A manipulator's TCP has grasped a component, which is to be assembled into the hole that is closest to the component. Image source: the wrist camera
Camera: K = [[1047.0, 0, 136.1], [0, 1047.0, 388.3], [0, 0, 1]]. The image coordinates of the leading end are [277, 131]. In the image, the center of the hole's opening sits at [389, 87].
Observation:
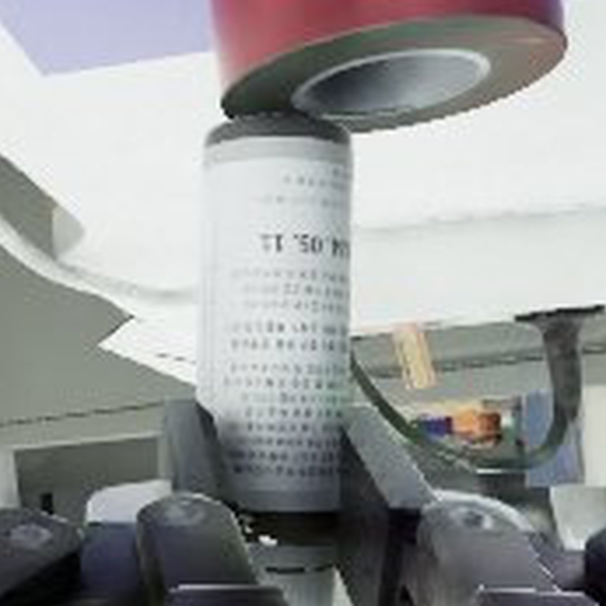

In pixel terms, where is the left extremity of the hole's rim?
[301, 100]
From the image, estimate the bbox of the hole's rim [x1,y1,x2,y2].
[301, 54, 480, 115]
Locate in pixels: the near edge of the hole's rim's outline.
[391, 57]
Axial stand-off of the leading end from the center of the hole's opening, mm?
4.0 mm
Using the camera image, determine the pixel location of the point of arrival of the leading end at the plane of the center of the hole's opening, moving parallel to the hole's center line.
[275, 107]
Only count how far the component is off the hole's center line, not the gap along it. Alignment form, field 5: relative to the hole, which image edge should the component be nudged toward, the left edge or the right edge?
Right edge
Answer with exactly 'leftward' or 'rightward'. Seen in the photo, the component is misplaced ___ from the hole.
leftward
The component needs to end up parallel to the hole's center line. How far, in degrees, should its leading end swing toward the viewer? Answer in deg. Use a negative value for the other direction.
0
